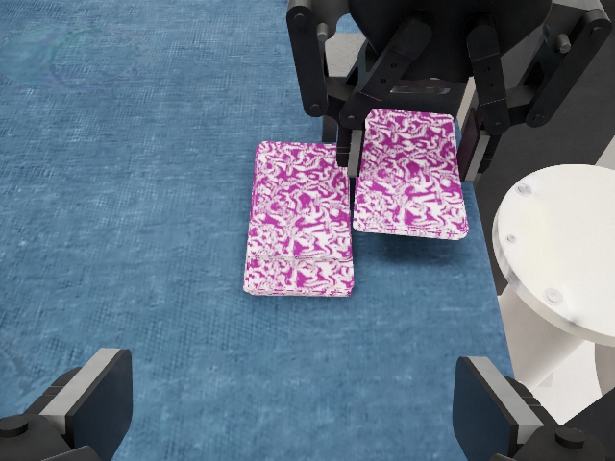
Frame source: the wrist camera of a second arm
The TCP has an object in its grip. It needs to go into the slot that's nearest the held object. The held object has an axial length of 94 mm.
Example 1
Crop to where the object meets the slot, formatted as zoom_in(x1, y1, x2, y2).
zoom_in(280, 0, 550, 270)
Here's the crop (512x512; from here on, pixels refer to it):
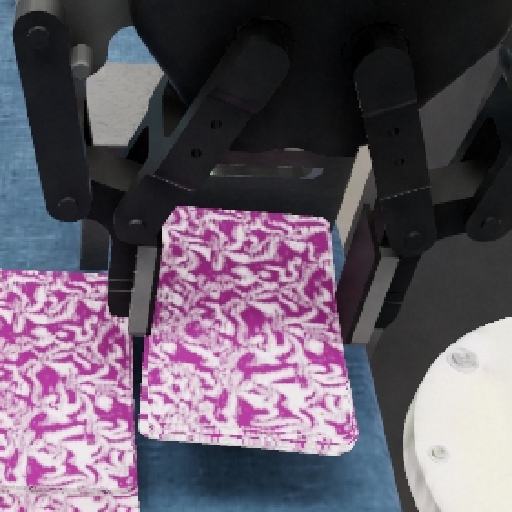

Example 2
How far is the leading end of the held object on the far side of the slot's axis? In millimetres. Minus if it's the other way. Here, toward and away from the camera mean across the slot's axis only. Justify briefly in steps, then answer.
Leading end at [234, 212], slot at [218, 169]
Gap along the axis ≈ 9.0 mm
Pushed straight in, it lands at [232, 193]
Its miss has a component of 26.4 px to the far side
Scale that way ≈ 2.33 px/mm
Offset = 26.4 / 2.33 = 11.3 mm
Answer: 11.3

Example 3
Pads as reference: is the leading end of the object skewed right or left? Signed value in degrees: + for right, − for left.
0

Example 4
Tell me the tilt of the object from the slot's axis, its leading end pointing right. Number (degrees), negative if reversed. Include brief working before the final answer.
Leading end at [234, 212]
50 mm back along its center line: [243, 329]
If it were straight, that would be at [249, 328]
The difference has a component of 6.0 px left
At about 3.41 px/mm, that's 6.0 / 3.41 = 1.8 mm
Its back end leans asin(1.8 / 50) = 2° that way, so its leading end points right
Answer: 2

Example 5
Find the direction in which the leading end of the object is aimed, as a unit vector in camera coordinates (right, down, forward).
[0.05, -0.82, 0.57]

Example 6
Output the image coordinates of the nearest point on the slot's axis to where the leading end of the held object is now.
[221, 188]

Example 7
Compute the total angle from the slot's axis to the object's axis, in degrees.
2°
